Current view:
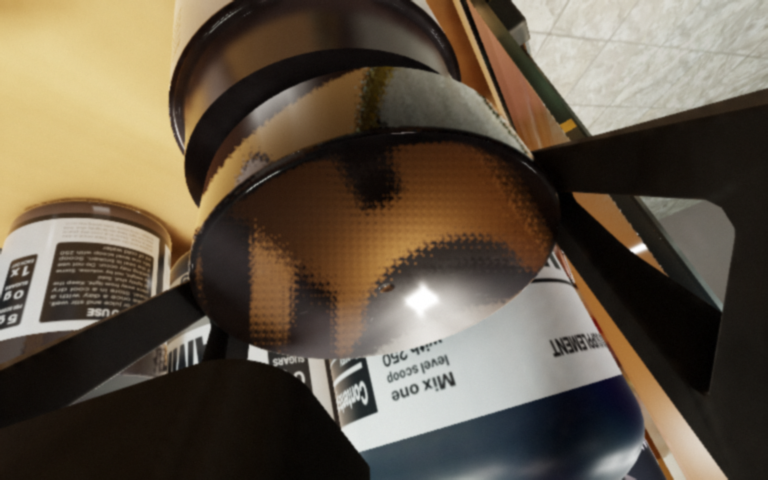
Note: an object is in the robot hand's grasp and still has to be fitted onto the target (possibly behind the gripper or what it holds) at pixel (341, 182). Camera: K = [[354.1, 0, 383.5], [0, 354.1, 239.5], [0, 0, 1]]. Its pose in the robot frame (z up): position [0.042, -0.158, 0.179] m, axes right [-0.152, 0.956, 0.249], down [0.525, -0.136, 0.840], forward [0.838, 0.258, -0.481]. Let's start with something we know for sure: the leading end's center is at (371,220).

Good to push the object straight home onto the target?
No. Swing the object's tail end 3° right and 10° away from the camera, pivoting on its leading end. Shift the object 6.0 mm left and 6.6 mm toward the camera. Then guide it straight on.
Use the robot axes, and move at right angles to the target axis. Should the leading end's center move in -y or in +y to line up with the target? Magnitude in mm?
7.4 mm -y
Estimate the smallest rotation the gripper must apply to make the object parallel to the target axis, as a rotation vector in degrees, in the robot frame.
[-5, 9, 0]
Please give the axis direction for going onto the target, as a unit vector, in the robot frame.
[0.00, 0.00, -1.00]
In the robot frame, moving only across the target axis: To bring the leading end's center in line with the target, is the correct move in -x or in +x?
-x
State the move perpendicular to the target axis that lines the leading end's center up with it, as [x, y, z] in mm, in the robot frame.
[-4.9, -7.4, 0.0]
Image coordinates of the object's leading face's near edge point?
(338,69)
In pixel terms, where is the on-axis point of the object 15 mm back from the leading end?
(380,258)
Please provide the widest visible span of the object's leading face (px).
321
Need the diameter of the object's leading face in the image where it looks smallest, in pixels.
229
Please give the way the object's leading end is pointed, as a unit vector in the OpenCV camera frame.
[-0.18, -0.75, 0.63]
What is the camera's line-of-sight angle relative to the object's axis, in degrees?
47
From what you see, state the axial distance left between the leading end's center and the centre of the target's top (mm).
11.9
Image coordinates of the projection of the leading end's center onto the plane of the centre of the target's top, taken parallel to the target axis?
(363,190)
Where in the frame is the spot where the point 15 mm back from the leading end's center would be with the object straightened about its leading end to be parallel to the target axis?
(384,263)
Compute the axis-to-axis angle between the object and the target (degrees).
11
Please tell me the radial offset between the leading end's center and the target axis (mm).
8.9
